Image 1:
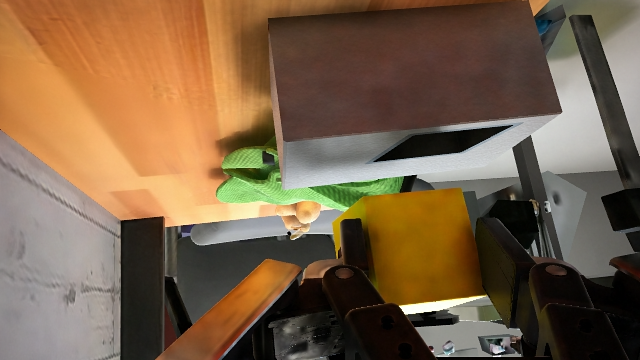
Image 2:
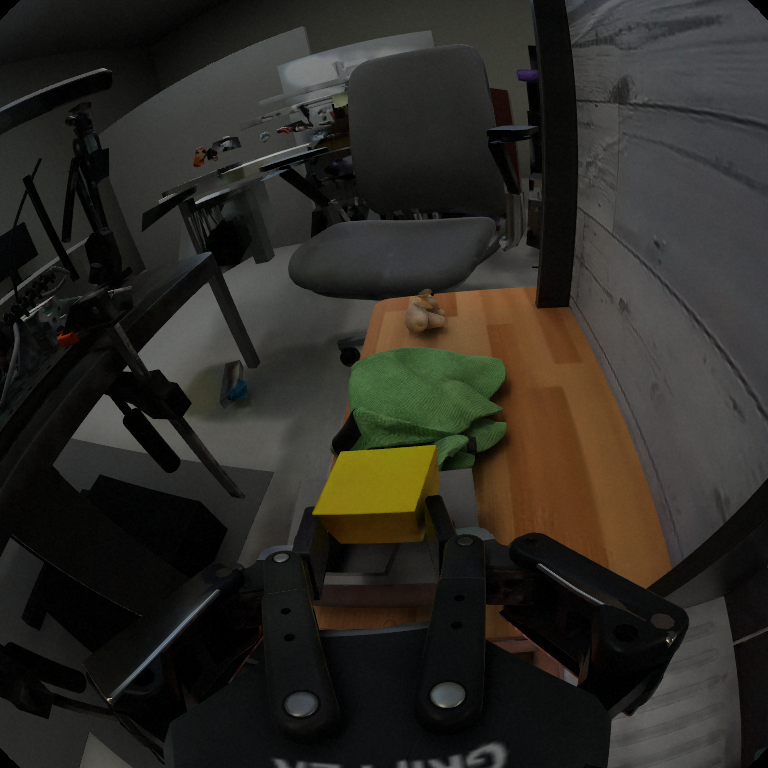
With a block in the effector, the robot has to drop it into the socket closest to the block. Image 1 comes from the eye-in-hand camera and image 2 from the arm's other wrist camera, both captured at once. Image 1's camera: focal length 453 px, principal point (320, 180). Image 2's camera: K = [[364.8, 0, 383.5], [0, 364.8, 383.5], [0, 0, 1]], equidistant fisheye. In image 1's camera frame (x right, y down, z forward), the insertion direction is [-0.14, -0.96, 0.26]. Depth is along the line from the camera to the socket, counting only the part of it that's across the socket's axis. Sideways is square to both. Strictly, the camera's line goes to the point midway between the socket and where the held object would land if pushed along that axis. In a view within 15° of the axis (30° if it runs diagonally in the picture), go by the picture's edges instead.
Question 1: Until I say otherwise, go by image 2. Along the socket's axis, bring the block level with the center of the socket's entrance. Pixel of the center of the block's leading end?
(397, 534)
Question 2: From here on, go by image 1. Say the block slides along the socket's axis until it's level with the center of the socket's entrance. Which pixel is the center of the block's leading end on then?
(383, 155)
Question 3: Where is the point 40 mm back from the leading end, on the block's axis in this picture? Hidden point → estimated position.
(413, 306)
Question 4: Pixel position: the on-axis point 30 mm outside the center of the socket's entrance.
(455, 216)
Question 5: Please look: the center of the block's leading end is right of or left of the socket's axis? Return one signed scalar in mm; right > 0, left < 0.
-22.7
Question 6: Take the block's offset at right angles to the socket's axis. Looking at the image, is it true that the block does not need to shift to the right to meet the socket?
No
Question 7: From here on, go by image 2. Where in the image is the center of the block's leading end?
(390, 515)
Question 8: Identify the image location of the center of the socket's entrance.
(356, 547)
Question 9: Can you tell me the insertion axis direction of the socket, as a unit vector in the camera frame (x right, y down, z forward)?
[0.19, 0.74, 0.64]
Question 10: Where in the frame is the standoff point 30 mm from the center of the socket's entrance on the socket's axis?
(340, 521)
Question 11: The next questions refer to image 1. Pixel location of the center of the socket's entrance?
(439, 144)
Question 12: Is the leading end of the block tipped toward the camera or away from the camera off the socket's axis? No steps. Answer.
Away
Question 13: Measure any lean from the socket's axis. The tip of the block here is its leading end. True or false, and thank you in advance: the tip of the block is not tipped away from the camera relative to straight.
False
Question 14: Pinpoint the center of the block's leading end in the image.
(393, 205)
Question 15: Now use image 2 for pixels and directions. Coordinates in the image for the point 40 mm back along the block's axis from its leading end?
(374, 481)
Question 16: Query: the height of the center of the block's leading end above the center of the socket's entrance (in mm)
21.4 mm
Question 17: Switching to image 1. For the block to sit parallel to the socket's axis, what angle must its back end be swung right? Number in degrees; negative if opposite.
-1
